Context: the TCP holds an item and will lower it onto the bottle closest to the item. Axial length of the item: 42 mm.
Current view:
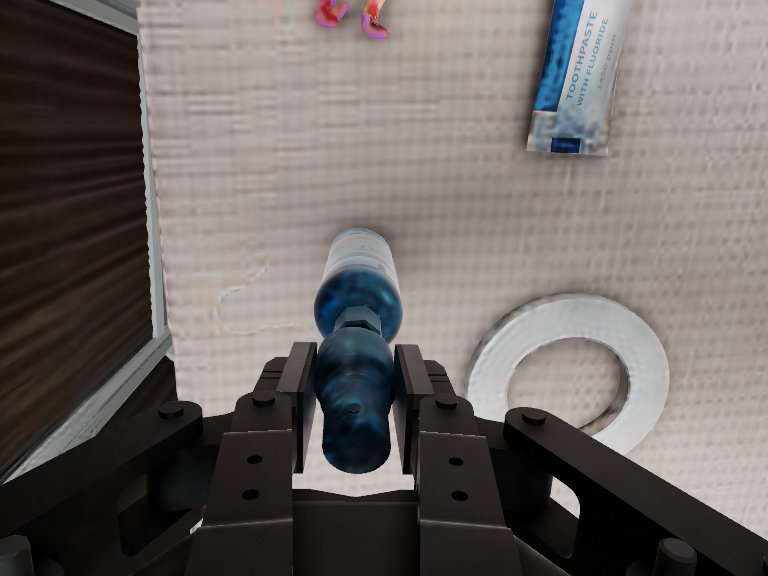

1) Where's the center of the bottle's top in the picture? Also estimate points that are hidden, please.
(357, 343)
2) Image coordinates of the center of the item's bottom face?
(355, 358)
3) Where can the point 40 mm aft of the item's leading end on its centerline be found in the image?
(352, 443)
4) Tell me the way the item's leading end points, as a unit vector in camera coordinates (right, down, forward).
[-0.03, -0.41, 0.91]
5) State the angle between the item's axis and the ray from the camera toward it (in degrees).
32 degrees
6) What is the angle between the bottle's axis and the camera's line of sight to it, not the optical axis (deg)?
23 degrees
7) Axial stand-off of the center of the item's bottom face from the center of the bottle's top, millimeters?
23.3 mm
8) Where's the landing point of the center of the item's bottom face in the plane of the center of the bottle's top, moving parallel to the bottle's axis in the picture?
(356, 331)
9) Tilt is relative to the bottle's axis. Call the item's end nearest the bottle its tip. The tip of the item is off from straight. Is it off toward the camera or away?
toward
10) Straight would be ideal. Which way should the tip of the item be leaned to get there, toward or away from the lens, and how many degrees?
Away from the lens, 8°
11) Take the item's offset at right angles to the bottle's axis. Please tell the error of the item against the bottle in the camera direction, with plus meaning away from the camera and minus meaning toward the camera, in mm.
-4.6 mm
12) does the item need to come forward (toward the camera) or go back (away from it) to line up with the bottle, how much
back, 4.6 mm
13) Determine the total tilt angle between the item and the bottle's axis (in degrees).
8 degrees
